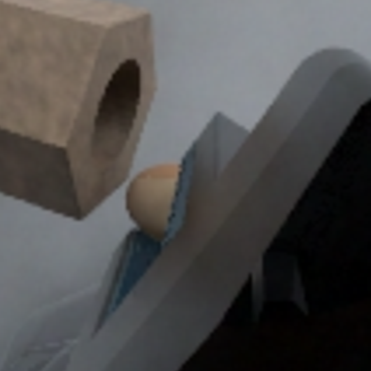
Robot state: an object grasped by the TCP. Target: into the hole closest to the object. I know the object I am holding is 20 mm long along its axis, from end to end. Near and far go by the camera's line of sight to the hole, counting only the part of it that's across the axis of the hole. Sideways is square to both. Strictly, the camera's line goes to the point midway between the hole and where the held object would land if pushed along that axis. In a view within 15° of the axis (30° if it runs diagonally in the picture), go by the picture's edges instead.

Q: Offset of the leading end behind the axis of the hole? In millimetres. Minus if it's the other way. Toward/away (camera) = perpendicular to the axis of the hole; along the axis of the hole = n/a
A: 6.2
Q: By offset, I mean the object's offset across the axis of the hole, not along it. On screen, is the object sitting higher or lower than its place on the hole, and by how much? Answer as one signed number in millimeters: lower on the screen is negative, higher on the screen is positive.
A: -10.8 mm
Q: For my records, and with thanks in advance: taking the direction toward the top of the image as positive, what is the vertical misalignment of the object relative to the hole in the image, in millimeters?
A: -10.8 mm
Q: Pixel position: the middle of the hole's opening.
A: [117, 113]
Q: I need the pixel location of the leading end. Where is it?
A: [128, 189]
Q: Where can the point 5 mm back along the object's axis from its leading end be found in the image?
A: [157, 198]
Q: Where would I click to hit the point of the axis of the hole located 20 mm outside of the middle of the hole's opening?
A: [246, 146]
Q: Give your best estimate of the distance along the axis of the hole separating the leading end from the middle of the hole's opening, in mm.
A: 3.0
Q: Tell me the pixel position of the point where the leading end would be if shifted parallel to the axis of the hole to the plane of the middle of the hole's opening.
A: [111, 183]
